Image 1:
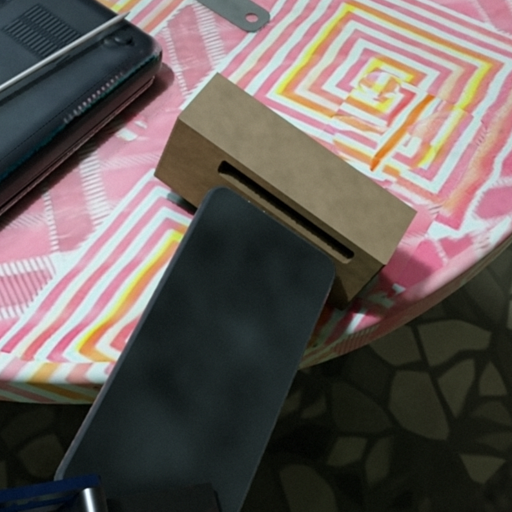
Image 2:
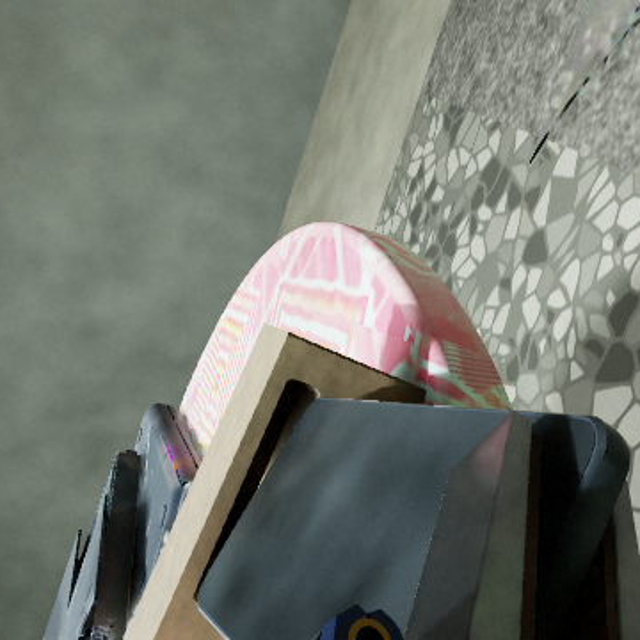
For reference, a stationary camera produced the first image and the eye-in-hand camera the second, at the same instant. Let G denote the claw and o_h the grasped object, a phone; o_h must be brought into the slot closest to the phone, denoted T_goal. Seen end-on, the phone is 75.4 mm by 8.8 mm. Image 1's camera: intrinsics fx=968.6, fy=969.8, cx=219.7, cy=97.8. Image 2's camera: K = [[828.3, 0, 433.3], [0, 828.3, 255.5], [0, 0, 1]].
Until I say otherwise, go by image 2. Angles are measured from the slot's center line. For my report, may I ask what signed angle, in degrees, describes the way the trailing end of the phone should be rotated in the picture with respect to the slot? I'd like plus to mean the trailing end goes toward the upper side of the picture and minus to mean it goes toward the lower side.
-8°

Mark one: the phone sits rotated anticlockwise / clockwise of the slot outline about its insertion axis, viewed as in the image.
clockwise

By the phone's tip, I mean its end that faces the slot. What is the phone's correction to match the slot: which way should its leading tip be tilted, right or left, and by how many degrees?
Right, 4 degrees

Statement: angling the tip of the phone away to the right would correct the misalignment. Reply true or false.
true
